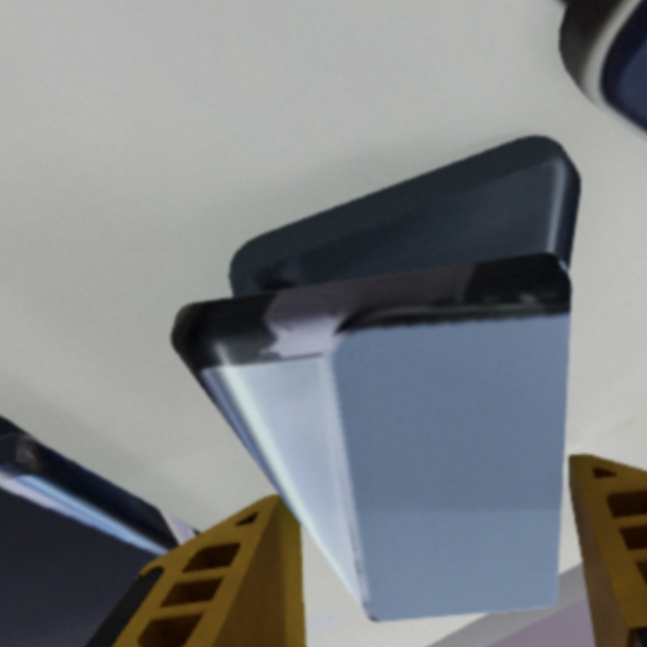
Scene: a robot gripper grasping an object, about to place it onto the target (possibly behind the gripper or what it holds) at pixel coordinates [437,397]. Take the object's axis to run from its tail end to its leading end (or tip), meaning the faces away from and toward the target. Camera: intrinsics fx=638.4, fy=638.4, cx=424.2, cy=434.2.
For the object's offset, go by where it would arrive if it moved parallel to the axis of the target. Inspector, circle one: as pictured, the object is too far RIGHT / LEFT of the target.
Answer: Left
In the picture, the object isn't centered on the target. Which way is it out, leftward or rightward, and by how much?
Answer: Leftward, 12.3 mm
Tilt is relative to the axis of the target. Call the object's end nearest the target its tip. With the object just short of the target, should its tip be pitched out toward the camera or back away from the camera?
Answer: Out toward the camera
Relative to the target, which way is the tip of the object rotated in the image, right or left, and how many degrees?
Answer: Right, 13 degrees
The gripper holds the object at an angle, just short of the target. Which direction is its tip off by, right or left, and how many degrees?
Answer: Right, 13 degrees
